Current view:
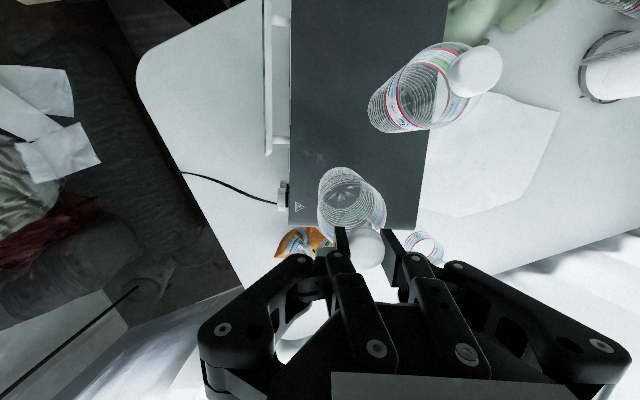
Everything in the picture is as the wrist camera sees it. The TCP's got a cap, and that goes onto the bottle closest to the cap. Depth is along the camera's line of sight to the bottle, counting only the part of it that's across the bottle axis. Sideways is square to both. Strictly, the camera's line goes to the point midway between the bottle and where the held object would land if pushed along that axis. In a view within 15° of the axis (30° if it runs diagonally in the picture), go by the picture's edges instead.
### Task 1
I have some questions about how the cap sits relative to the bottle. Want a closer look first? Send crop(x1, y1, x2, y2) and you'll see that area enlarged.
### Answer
crop(310, 190, 410, 290)
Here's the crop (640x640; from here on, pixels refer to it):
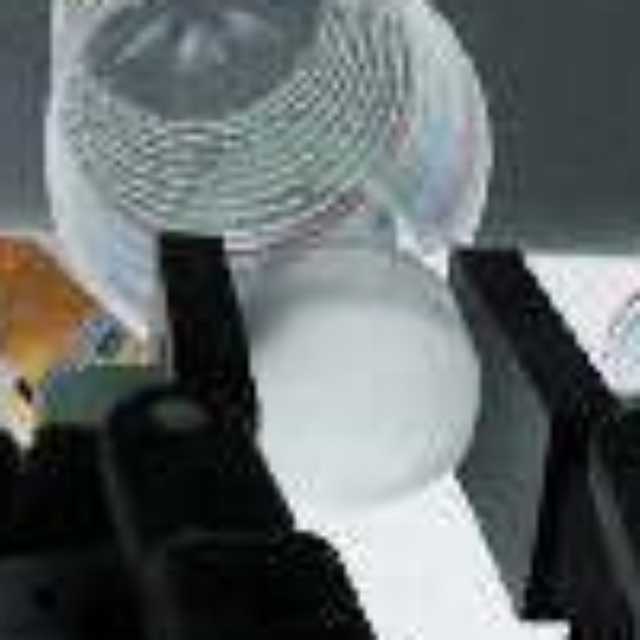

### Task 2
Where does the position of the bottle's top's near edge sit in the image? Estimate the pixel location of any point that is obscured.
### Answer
[262, 143]

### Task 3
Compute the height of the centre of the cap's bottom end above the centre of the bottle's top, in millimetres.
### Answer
20.4 mm

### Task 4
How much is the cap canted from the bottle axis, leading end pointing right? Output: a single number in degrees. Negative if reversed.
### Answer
4

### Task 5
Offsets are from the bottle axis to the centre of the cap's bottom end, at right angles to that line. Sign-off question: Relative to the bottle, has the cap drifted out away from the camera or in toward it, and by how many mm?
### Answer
Out away from the camera, 3.5 mm

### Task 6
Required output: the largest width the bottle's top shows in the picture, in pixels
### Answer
237 px

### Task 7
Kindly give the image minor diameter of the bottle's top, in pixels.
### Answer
216 px

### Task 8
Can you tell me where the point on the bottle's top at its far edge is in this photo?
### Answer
[342, 351]

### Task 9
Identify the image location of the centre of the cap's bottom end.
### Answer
[335, 348]

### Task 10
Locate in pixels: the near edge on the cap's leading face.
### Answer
[293, 245]

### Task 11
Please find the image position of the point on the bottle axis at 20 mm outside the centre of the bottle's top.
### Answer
[329, 316]

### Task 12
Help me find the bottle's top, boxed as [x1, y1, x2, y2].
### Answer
[184, 135, 421, 358]

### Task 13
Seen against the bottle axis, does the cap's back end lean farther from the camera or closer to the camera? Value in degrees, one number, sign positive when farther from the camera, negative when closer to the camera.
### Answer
9

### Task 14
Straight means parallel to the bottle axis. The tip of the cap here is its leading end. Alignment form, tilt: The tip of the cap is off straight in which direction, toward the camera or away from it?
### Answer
The tip is off straight by 9° toward the camera.

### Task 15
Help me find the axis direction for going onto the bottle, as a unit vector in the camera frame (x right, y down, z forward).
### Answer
[0.01, -0.24, 0.97]

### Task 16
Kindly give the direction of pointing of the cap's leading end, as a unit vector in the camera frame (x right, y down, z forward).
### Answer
[0.01, -0.40, 0.92]

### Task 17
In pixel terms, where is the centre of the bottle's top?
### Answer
[303, 249]

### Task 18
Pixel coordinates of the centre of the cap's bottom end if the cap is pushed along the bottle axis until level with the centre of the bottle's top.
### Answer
[307, 276]

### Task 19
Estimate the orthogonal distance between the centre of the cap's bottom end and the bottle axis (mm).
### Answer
3.5 mm
